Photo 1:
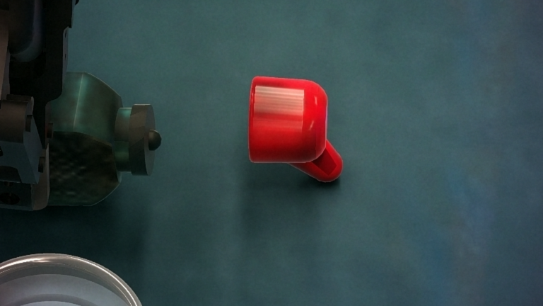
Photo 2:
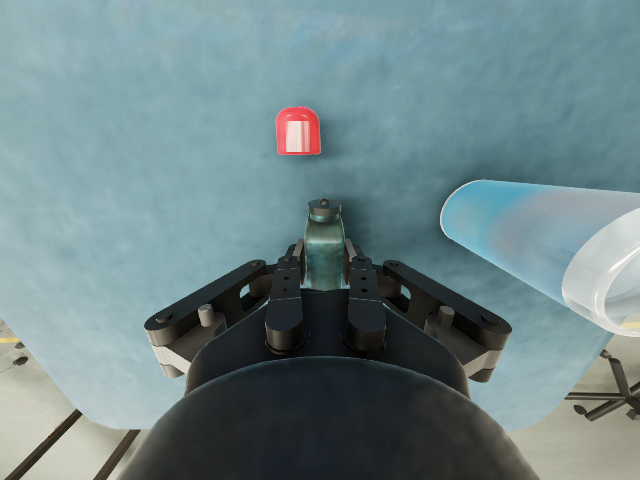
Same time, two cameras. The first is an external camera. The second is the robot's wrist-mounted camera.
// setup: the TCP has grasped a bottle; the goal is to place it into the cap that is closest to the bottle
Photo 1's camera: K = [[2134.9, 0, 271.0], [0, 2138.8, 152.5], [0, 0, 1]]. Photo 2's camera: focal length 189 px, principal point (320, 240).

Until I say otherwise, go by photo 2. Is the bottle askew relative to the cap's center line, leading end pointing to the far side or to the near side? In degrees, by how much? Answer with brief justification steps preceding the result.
Leading end at (324, 198)
50 mm back along its center line: (324, 258)
If it were straight, that would be at (324, 259)
The difference has a component of 1.6 px to the far side
At about 0.64 px/mm, that's 1.6 / 0.64 = 2.5 mm
Its back end leans asin(2.5 / 50) = 3° that way, so its leading end points to the near side
Answer: near side, 3°
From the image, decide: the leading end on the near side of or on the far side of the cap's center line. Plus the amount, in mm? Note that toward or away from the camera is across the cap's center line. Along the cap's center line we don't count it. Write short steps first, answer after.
Photo 2: leading end at (324, 198), cap at (299, 154)
Photo 1: leading end at (161, 140), cap at (251, 119)
Let g be the gap along the axis, d the offset away from photo 2's camera, and s the offset to the right in photo 2
s ≈ 16.1 mm
In photo 2 it looks 27.9 mm out along the axis: 1.0 g - 0.01 d = 27.9
In photo 1 it looks 8.0 mm across the axis (down is positive): 0.58 d + 0.81 s = 8.0
Solving: g = 27.8 mm, d = -8.7 mm
Answer: near side, 8.7 mm
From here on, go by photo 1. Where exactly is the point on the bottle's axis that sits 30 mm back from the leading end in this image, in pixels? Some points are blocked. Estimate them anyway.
(70, 139)
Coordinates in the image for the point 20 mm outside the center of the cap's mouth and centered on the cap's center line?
(191, 117)
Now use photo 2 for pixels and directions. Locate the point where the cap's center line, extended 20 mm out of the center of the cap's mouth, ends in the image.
(301, 185)
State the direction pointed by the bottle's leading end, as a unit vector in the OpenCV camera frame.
[-0.01, -0.88, -0.47]
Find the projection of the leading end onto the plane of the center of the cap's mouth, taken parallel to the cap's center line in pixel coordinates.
(324, 154)
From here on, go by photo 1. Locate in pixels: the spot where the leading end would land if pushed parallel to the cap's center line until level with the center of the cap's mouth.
(247, 144)
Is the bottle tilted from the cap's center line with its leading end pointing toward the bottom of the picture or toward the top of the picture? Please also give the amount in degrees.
up, 1°
